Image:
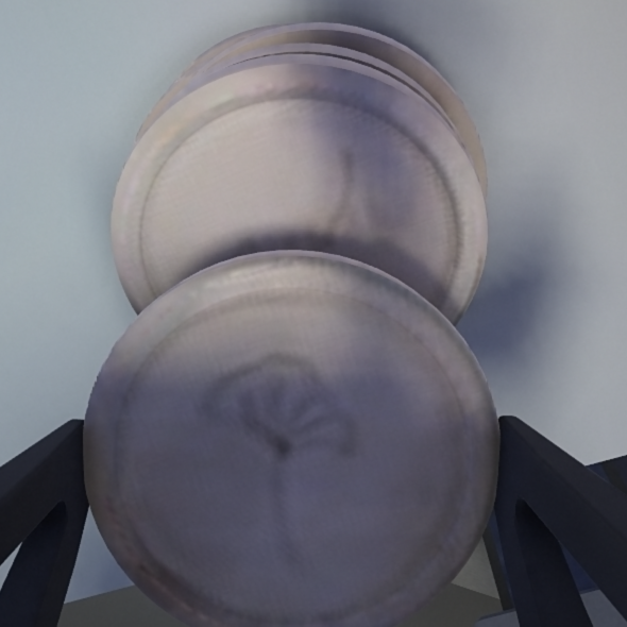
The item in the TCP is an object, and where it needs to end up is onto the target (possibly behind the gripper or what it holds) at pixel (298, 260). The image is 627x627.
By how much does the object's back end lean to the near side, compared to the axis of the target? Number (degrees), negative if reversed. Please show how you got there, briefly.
Leading end at x=291, y=445
10 mm back along its center line: x=290, y=467
If it were straight, that would be at x=290, y=485
The difference has a component of 14.4 px to the near side
At about 3.67 px/mm, that's 14.4 / 3.67 = 3.9 mm
Its back end leans asin(3.9 / 10) = 23° that way, so its leading end points to the far side
=> 23
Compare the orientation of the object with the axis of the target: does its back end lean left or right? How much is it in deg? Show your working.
Leading end at x=291, y=445
10 mm back along its center line: x=290, y=467
If it were straight, that would be at x=290, y=485
The difference has a component of 0.1 px right
At about 5.39 px/mm, that's 0.1 / 5.39 = 0.0 mm
Its back end leans asin(0.0 / 10) = 0° that way
=> 0°
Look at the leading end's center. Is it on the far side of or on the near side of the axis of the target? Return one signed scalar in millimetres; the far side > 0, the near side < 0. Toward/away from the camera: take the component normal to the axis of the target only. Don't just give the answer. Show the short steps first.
Leading end at x=291, y=445, target at x=298, y=260
Gap along the axis ≈ 23.9 mm
Pushed straight on, it lands at x=294, y=369
Its miss has a component of 108.6 px to the far side
Scale that way ≈ 3.7 px/mm
Offset = 108.6 / 3.7 = 29.4 mm
=> 29.4
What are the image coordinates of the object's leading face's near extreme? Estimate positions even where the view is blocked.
x=299, y=249
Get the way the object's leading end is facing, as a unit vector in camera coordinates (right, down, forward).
[0.01, -0.15, 0.99]
